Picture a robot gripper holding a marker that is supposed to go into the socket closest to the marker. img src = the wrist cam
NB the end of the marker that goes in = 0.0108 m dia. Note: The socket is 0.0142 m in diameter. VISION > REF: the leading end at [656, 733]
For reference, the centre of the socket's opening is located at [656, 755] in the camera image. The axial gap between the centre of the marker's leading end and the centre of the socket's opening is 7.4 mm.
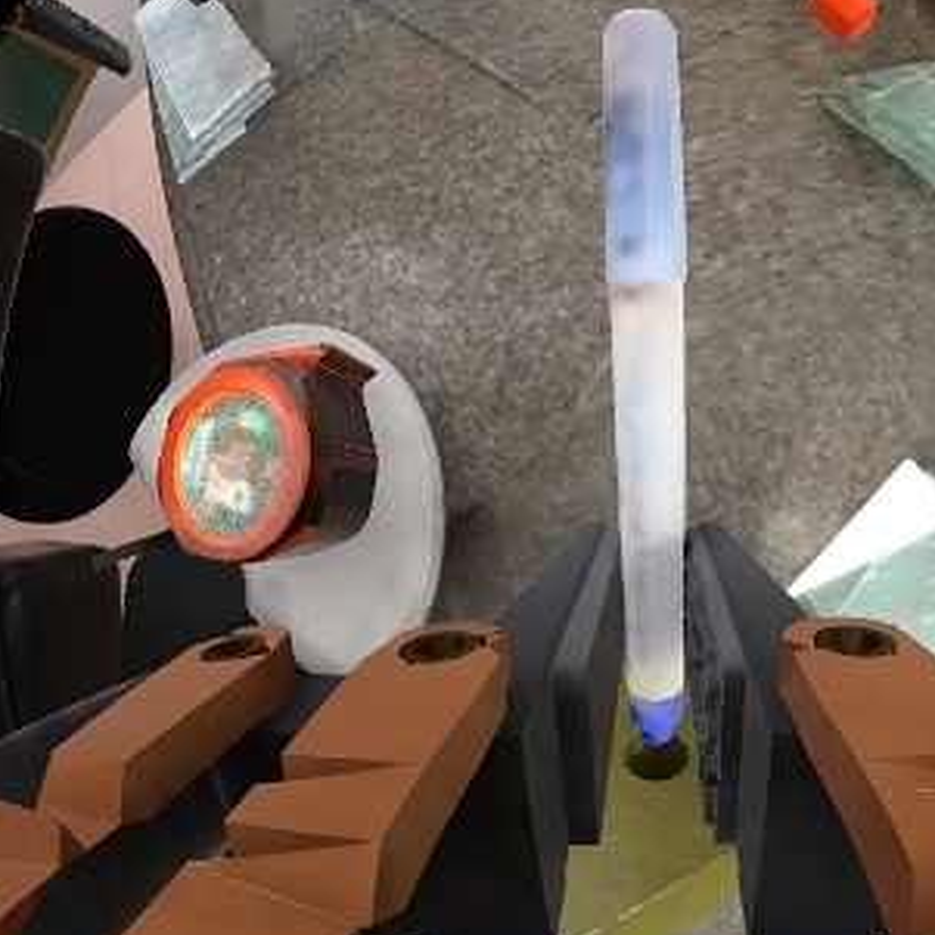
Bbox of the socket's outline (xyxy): [624, 730, 688, 781]
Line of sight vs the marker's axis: 48.5°
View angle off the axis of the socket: 38.2°
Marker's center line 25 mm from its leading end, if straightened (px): [655, 644]
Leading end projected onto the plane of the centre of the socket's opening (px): [656, 755]
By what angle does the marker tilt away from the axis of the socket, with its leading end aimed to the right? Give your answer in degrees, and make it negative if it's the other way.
0.7
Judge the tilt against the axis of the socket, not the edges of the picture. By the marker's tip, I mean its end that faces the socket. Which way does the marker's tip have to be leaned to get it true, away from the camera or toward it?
Away
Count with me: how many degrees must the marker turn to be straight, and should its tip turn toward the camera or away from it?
8.3 degrees, away from the camera.
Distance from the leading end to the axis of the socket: 0.1 mm
